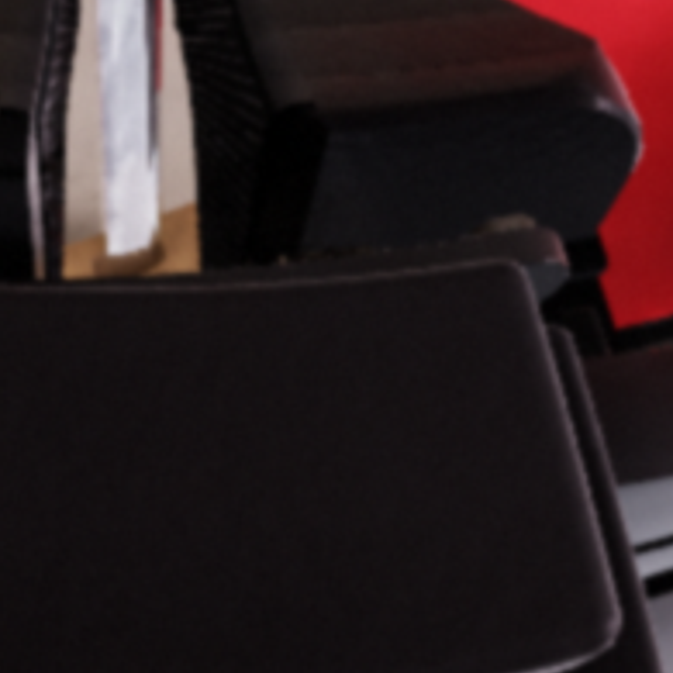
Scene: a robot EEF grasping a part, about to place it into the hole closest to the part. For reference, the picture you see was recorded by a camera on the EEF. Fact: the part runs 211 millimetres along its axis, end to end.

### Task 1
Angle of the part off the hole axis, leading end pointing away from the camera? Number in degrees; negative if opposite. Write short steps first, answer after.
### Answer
If it were straight, the part would be seen about 16° from end-on
It's seen about 28° from end-on
Its rear end leans 28 - 16 = 12° further from the camera, so its leading end points nearer to the camera
Final answer: -12
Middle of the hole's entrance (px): x=128, y=259
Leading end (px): x=132, y=246
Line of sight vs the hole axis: 15 degrees
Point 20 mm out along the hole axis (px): x=126, y=231

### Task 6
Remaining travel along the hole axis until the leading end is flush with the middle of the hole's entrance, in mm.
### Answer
Hard to tell when looking along the axis: about 0 to 18 mm. A side view would help.
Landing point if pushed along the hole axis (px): x=132, y=251
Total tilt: 12 degrees
